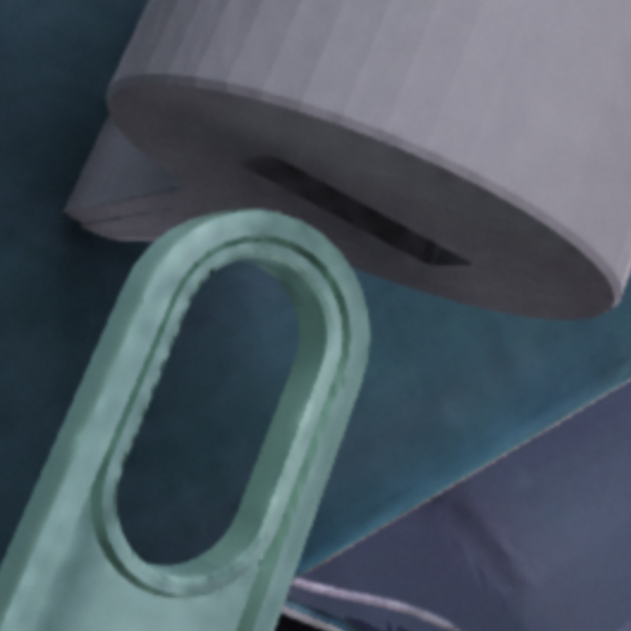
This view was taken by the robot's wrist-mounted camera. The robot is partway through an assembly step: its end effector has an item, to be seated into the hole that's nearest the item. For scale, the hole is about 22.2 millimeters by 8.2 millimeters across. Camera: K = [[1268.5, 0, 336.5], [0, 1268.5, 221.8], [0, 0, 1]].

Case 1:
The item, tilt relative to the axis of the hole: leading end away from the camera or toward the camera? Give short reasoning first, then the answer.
Leading end at (289, 221)
30 mm back along its center line: (148, 576)
If it were straight, that would be at (141, 573)
The difference has a component of 1.0 px toward the camera
At about 1.19 px/mm, that's 1.0 / 1.19 = 0.8 mm
Its back end leans asin(0.8 / 30) = 2° that way, so its leading end points away from the camera
Final answer: Away

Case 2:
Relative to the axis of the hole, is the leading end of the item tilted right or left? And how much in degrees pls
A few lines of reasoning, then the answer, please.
Leading end at (289, 221)
30 mm back along its center line: (148, 576)
If it were straight, that would be at (141, 573)
The difference has a component of 7.1 px right
At about 13.04 px/mm, that's 7.1 / 13.04 = 0.5 mm
Its back end leans asin(0.5 / 30) = 1° that way, so its leading end points left
Final answer: 1 degree left

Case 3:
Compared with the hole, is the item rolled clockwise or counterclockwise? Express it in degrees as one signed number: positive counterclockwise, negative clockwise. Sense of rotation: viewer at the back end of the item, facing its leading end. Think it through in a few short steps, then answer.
Across its leading end, its midline runs from (235, 194) to (341, 248)
Matched to the hole, that would run from (235, 194) to (340, 248)
So it's rolled about 1° counterclockwise
Final answer: 1

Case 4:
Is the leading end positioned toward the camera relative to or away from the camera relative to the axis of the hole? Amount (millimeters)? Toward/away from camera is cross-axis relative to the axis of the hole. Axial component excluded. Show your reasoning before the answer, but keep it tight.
Leading end at (289, 221), hole at (355, 213)
Gap along the axis ≈ 4.7 mm
Pushed straight in, it lands at (310, 170)
Its miss has a component of 22.6 px toward the camera
Scale that way ≈ 2.77 px/mm
Offset = 22.6 / 2.77 = 8.2 mm
Final answer: 8.2 mm toward
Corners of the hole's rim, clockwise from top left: (233, 161), (272, 154), (475, 265), (427, 265)
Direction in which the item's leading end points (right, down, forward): [0.35, -0.90, 0.25]
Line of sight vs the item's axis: 77 degrees
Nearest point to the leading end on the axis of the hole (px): (336, 261)
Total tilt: 2 degrees
